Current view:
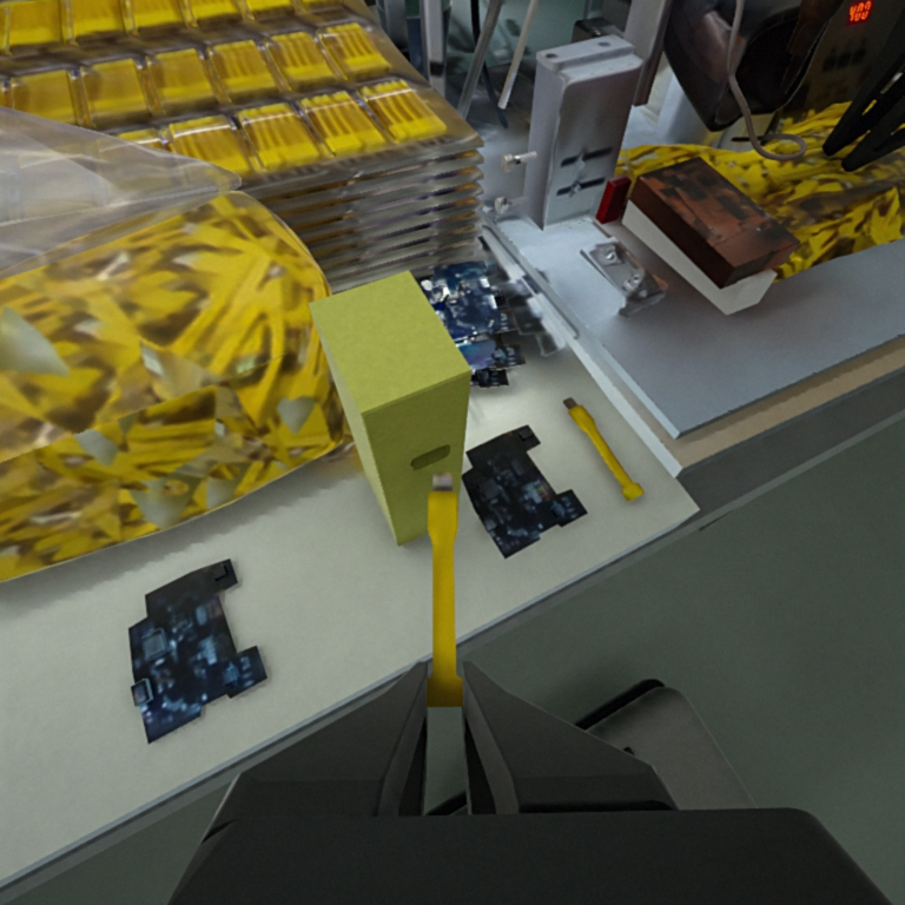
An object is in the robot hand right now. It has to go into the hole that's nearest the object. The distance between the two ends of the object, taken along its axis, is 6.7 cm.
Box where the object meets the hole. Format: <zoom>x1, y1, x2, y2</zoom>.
<zoom>320, 360, 560, 600</zoom>
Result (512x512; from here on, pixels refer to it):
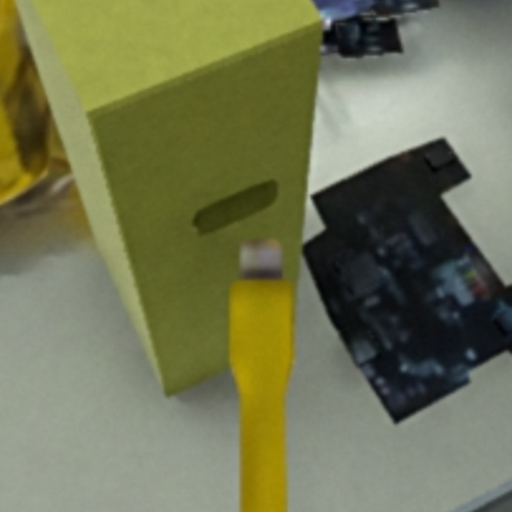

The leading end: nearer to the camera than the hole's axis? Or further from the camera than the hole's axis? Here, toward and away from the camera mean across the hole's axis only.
nearer

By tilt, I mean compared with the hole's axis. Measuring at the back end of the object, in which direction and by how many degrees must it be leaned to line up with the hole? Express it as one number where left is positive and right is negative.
-25°

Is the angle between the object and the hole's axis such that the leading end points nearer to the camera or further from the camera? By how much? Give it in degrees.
5 degrees further

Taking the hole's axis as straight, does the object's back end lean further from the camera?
no

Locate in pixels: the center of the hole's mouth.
(236, 207)

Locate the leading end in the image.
(261, 241)

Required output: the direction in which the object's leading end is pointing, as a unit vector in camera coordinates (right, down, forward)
[-0.02, -0.89, 0.45]

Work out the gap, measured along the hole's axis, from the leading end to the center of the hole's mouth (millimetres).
10.1

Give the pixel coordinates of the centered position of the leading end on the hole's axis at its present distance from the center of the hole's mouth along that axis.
(263, 259)

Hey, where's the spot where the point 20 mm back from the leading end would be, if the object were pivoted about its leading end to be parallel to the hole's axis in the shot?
(321, 354)
